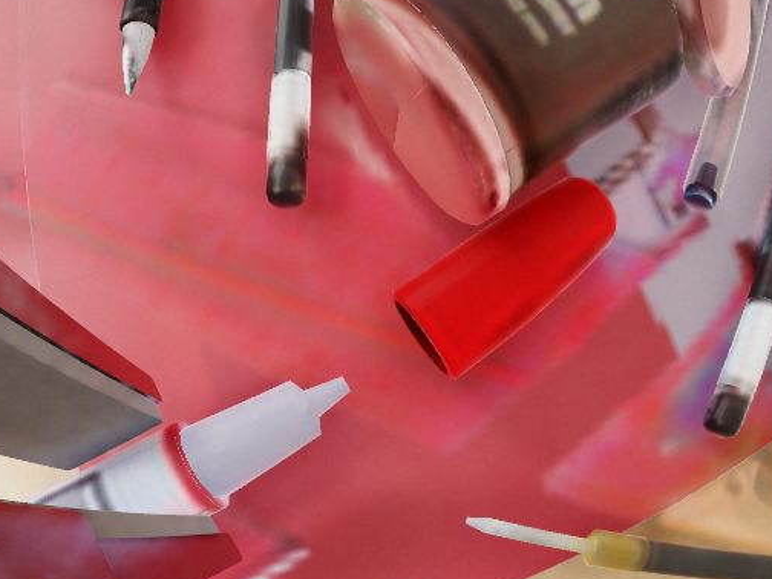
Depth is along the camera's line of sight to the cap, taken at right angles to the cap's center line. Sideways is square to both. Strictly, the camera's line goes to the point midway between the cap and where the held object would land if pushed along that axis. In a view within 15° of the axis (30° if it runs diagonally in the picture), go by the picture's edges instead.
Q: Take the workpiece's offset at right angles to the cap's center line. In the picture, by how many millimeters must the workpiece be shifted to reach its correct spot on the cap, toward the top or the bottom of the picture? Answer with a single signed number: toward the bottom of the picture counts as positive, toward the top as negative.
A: +1 mm
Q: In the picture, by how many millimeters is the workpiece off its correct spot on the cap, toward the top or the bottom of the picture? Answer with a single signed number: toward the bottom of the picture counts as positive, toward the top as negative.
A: -1 mm
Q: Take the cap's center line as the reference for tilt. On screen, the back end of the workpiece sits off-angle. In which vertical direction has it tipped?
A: Up
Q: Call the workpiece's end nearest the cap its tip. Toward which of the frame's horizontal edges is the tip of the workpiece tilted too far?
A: Toward the bottom edge
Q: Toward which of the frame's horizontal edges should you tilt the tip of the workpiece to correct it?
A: Toward the top edge
